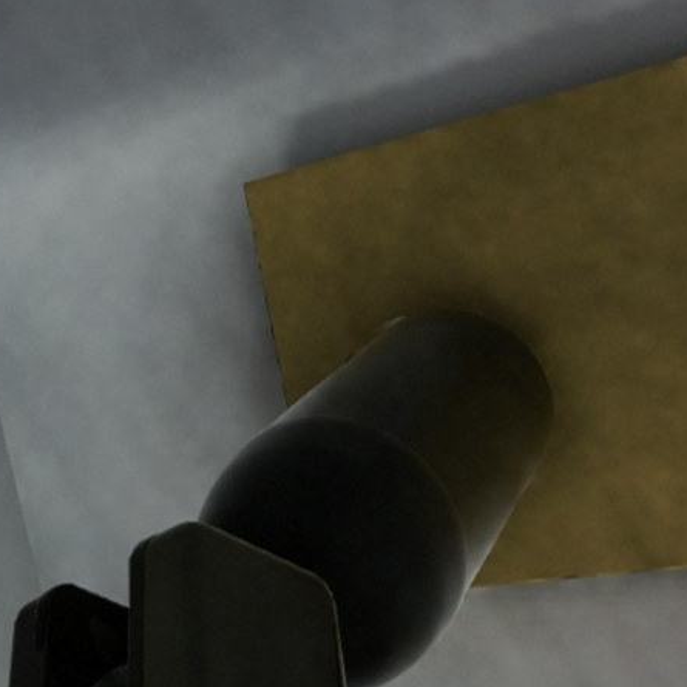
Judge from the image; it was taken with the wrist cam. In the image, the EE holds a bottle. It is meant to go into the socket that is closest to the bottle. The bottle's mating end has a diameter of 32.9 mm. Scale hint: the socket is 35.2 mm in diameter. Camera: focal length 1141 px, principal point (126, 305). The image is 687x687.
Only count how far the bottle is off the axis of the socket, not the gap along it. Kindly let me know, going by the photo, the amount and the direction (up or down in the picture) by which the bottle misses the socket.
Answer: Up, 3 mm
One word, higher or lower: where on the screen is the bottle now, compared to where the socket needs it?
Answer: higher
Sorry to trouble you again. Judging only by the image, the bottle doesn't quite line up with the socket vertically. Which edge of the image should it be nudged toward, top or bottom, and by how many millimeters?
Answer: Bottom, 3 mm
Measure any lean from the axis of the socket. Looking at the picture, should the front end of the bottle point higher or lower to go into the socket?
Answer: lower
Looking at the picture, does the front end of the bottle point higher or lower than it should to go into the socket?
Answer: higher
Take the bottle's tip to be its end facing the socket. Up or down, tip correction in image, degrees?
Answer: Down 14°
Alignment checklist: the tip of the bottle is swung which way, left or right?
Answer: right
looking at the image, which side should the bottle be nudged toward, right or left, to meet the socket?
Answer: left
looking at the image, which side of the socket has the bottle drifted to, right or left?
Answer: right
